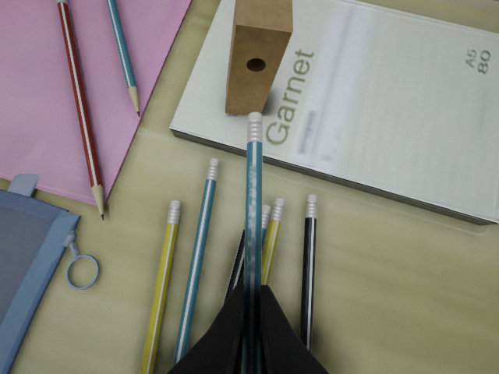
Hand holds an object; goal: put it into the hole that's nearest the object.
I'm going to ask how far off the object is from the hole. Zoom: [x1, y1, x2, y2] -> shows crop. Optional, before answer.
[180, 50, 320, 190]
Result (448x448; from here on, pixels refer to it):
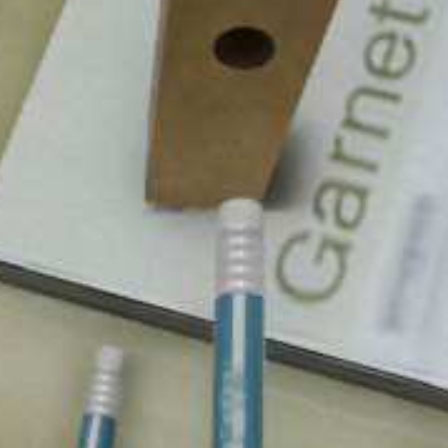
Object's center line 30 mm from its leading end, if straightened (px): [238, 400]
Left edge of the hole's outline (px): [213, 48]
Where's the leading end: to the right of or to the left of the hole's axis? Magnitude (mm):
Left, 0.1 mm
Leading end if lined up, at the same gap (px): [242, 182]
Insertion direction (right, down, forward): [0.02, -0.97, 0.24]
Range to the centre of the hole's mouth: 13.4 cm
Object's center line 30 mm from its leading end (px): [238, 400]
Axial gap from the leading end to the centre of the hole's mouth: 21.8 mm
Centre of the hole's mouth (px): [244, 49]
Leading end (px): [241, 206]
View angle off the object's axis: 60 deg
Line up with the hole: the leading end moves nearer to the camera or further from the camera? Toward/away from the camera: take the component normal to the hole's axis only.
Nearer
